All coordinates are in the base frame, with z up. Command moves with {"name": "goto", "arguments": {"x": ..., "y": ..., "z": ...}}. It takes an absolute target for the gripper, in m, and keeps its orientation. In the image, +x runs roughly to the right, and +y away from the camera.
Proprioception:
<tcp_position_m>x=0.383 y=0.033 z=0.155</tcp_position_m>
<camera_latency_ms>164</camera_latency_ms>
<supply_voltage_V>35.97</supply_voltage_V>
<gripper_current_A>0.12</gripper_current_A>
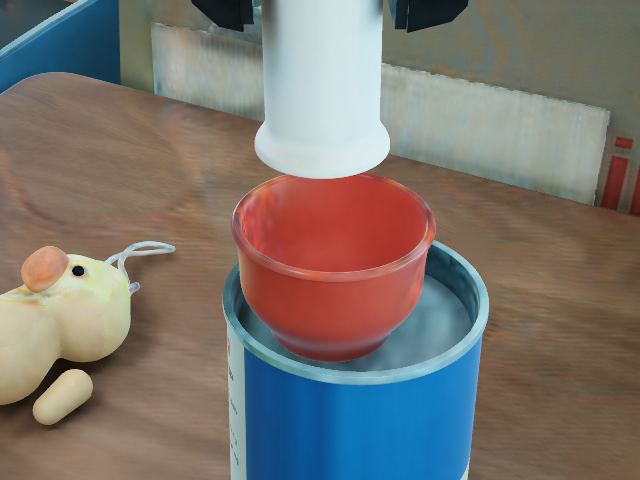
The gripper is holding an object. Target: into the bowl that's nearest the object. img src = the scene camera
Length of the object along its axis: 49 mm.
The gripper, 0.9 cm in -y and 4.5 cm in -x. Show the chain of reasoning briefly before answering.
Now at x=0.383 y=0.033 z=0.155
Move by x=-0.045 y=-0.009 z=0.000
x: 0.383 - 0.045 = 0.338
y: 0.033 - 0.009 = 0.024
z: 0.155 + 0.000 = 0.155
Final answer: {"name": "goto", "arguments": {"x": 0.338, "y": 0.024, "z": 0.155}}
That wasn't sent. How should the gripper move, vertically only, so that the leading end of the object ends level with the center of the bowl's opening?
{"name": "goto", "arguments": {"x": 0.383, "y": 0.033, "z": 0.133}}
